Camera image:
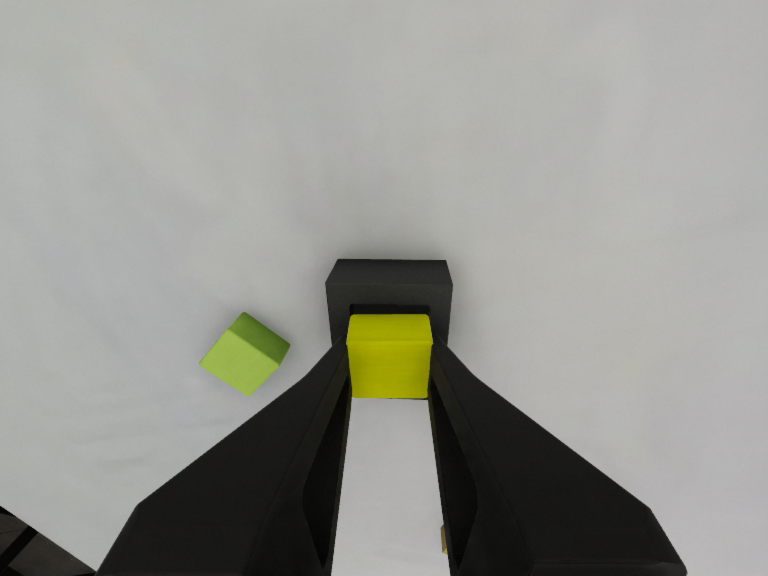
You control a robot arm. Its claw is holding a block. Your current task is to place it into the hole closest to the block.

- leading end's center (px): (389, 342)
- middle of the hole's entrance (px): (390, 338)
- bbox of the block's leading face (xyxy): [349, 312, 429, 367]
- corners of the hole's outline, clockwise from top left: (349, 303), (431, 305), (427, 370), (353, 367)
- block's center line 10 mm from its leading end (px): (389, 362)
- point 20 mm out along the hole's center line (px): (386, 374)
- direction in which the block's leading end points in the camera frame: [0.01, -0.56, 0.83]
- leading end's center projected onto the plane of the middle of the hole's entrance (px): (389, 338)
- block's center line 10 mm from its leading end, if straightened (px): (388, 359)

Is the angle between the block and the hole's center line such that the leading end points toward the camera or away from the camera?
toward

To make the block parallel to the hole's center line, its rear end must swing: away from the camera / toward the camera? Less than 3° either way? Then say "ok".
toward

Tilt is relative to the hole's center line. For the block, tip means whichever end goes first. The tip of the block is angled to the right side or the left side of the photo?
It is angled to the left side.

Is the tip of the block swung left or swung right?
It's swung left.

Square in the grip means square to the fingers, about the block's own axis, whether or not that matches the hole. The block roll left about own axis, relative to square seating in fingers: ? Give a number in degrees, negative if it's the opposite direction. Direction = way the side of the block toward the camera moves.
0
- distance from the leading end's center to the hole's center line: 0.1 mm
